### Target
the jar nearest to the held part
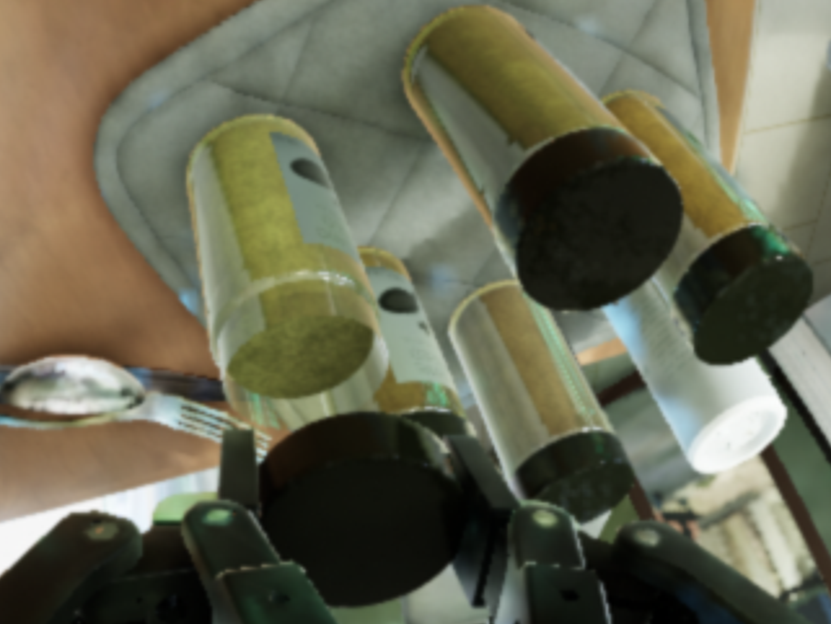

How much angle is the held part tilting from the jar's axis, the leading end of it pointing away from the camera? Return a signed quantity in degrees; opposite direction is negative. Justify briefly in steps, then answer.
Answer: If it were straight, the held part would be seen about 59° from end-on
It's seen about 44° from end-on
Its rear end leans 59 - 44 = 15° toward the camera, so its leading end points away from the camera
Answer: 15
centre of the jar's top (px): [300, 349]
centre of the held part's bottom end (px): [352, 494]
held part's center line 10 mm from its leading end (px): [359, 528]
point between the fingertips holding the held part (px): [345, 474]
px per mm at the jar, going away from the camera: 2.8
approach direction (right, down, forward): [-0.13, -0.76, 0.64]
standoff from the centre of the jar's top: 42.9 mm
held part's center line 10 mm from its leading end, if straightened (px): [362, 534]
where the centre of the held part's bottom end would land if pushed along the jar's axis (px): [315, 347]
